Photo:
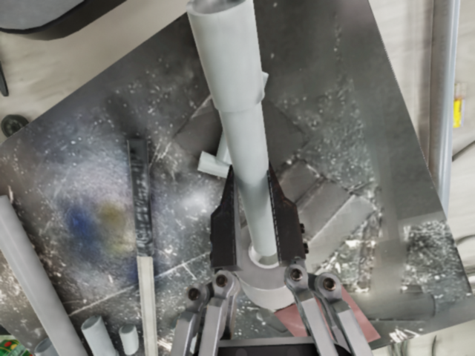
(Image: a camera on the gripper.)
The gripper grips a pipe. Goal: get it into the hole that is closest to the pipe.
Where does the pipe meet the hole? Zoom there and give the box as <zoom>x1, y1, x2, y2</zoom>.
<zoom>210, 180, 330, 300</zoom>
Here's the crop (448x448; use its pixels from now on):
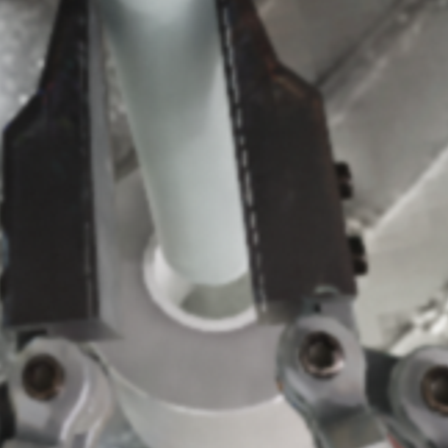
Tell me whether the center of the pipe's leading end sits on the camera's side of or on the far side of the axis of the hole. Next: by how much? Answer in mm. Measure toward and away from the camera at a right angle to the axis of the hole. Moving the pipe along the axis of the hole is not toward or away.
Camera's side, 0.9 mm
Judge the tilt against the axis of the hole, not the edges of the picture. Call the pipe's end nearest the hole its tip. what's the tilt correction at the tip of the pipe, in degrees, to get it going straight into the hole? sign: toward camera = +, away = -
-4.7°
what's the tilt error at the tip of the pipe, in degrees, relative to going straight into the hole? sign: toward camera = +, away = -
+4.7°
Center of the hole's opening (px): (211,264)
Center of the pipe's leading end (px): (207,244)
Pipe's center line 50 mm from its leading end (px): (179,100)
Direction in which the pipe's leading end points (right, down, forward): [0.18, 0.72, 0.67]
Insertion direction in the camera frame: [0.18, 0.66, 0.73]
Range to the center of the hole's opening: 22.0 cm
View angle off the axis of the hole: 25.5 deg
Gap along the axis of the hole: 11.7 mm
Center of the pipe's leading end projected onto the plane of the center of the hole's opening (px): (212,268)
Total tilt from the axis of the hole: 4.7 deg
